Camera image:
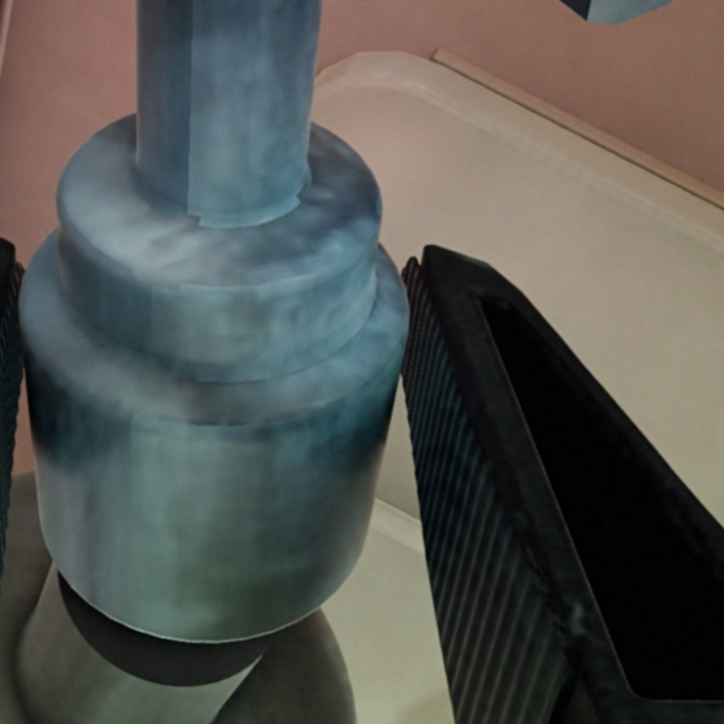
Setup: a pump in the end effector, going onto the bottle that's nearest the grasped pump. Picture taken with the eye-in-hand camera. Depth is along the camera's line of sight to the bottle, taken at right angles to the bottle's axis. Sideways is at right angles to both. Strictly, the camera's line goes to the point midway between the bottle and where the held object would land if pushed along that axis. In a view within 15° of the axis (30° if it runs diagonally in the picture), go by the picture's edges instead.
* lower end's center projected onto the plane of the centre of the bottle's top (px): (169, 569)
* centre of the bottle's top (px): (175, 571)
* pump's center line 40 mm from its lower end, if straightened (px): (363, 215)
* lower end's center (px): (204, 505)
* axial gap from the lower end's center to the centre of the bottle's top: 1.37 cm
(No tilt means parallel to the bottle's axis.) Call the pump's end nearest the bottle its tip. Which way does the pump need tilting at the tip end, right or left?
Left
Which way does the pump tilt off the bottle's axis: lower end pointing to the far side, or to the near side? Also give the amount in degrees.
near side, 4°
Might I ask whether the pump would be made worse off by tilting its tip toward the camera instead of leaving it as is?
Yes
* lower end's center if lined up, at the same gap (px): (211, 507)
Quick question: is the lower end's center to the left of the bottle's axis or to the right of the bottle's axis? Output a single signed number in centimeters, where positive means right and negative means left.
-0.06
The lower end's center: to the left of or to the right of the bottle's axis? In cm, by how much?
left, 0.06 cm
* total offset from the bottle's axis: 0.06 cm
